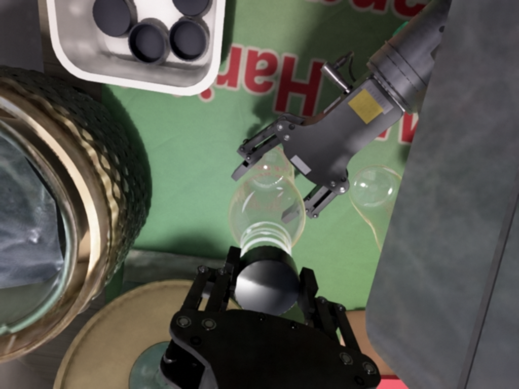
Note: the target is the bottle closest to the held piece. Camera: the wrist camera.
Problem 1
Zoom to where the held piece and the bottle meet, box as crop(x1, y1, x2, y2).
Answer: crop(210, 210, 310, 310)
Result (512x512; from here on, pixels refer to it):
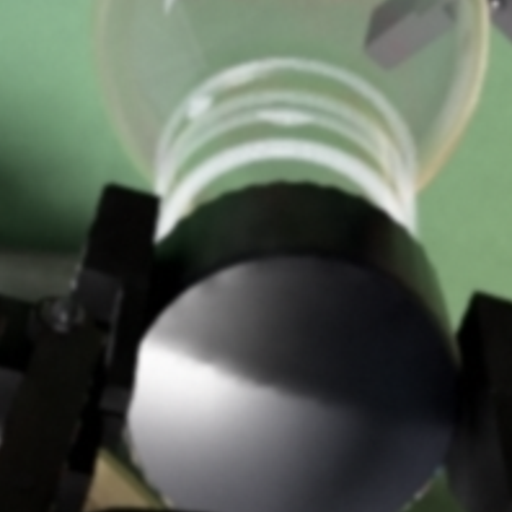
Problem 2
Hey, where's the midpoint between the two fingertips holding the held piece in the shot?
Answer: [300, 306]
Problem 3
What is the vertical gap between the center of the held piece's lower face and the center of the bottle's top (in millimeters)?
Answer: 6 mm
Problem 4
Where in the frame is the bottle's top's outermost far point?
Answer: [281, 368]
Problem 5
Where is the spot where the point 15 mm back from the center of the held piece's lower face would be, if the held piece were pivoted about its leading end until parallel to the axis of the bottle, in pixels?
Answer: [285, 404]
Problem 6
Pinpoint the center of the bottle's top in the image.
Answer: [283, 259]
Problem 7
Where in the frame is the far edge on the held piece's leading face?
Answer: [285, 466]
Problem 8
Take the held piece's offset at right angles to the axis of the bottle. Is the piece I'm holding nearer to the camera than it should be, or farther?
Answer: It's farther than it should be.
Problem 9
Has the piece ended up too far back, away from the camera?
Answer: Yes
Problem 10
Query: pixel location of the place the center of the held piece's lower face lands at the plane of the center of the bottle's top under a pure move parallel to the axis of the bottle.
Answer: [287, 299]
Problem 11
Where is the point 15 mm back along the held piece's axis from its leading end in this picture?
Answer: [291, 393]
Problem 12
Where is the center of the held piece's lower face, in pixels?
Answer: [287, 326]
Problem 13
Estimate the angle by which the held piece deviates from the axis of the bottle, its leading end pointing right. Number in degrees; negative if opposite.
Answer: -2
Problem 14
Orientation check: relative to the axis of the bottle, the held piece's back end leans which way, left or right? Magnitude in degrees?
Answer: right, 2°
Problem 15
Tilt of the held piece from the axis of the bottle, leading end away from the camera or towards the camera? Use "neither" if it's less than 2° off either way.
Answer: away
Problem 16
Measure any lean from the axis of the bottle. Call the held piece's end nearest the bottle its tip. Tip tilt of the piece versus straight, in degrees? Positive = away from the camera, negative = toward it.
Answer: +6°
